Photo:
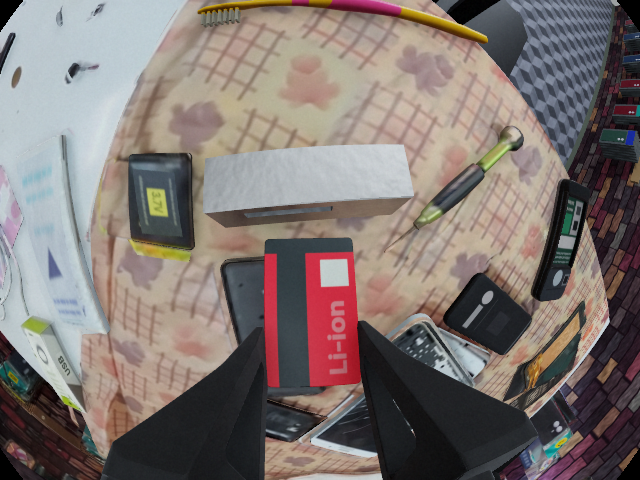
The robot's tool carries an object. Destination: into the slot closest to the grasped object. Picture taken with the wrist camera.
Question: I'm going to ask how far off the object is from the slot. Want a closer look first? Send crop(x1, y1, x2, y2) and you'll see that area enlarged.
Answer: crop(150, 60, 450, 360)
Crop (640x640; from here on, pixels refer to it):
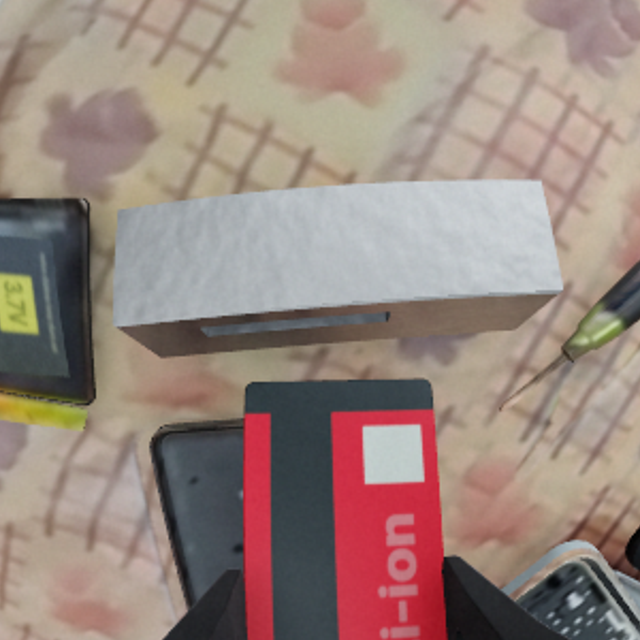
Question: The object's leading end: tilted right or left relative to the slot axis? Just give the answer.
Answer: Right
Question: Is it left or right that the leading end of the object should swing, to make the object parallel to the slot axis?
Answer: Left
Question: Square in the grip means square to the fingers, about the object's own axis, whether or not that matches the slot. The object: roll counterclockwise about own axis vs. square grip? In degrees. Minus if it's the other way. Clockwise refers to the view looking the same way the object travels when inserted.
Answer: -1
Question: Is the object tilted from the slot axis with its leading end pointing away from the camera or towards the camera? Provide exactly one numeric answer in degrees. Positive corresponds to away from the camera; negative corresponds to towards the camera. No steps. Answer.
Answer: 10
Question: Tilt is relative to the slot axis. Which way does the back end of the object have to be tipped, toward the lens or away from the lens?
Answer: Away from the lens
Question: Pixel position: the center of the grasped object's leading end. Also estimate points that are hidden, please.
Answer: (338, 384)
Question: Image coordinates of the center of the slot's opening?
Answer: (295, 324)
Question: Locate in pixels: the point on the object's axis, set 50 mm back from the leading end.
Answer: (346, 626)
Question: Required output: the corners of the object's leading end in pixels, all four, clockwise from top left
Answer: (244, 381), (431, 377), (426, 386), (248, 390)
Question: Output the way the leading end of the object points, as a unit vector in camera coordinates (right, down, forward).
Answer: [-0.04, -0.95, 0.32]
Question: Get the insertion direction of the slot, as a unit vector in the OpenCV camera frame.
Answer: [-0.09, -0.98, 0.15]
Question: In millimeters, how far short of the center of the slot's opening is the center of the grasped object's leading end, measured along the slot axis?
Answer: 14 mm
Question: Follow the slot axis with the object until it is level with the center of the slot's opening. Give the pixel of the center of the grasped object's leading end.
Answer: (333, 321)
